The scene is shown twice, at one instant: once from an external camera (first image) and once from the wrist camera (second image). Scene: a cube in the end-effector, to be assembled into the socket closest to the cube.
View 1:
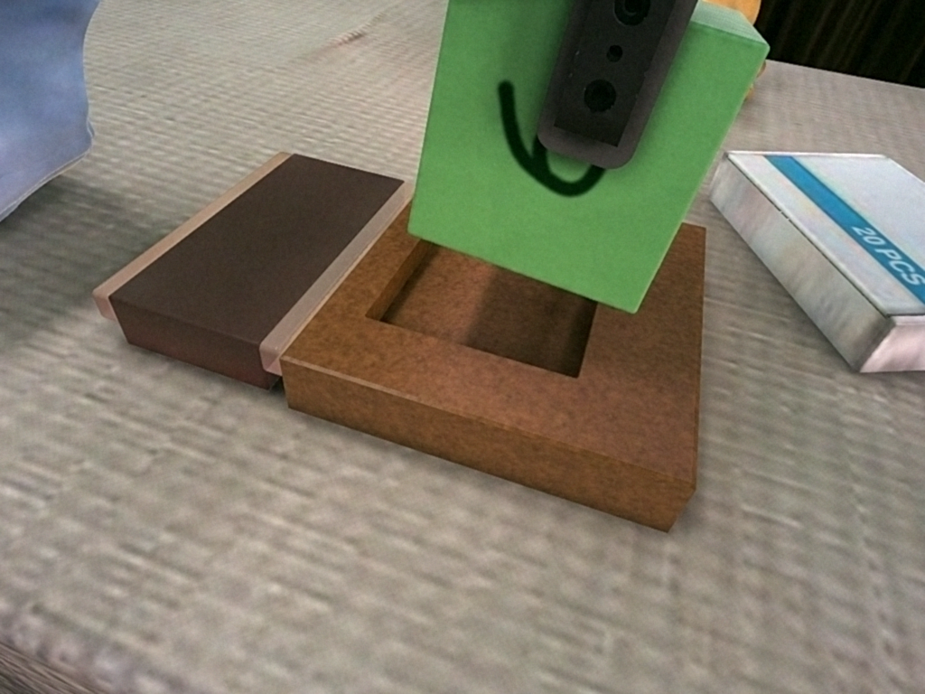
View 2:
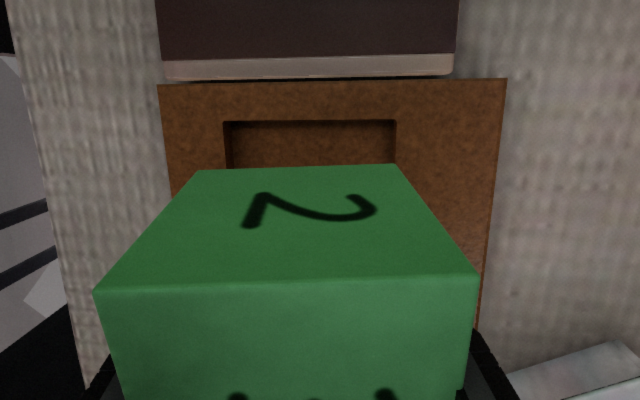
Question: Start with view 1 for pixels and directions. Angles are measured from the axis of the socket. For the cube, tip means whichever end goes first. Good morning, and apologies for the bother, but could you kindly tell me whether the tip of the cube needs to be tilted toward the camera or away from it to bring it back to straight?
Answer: Away
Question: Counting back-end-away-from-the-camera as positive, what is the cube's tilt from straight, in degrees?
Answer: 6 degrees
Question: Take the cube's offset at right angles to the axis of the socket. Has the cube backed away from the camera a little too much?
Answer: No
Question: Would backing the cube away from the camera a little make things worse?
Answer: No
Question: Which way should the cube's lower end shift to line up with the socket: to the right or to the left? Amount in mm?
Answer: Left, 10 mm
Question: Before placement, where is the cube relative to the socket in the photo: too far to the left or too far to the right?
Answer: It's too far to the right.
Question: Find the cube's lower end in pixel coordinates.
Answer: [540, 226]
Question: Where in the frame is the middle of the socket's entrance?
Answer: [498, 283]
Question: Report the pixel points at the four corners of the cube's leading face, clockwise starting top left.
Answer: [472, 161], [645, 220], [634, 316], [405, 234]
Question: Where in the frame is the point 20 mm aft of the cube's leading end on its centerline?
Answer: [561, 166]
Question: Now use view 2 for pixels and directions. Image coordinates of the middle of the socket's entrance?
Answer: [309, 203]
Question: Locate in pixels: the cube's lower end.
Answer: [301, 251]
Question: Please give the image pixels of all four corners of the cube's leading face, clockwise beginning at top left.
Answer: [196, 169], [396, 162], [387, 320], [221, 327]
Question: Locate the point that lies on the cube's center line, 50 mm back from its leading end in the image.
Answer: [298, 358]
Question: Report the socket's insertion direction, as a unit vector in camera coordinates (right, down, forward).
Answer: [0.08, -0.28, 0.96]
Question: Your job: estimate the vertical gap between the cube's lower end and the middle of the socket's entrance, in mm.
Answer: 26 mm
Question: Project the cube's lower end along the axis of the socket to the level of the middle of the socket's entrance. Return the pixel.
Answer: [309, 226]
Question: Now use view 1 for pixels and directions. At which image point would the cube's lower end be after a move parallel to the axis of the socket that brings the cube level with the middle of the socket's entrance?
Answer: [527, 291]
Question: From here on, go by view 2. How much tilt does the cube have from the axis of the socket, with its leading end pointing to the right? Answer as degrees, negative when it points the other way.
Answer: -8
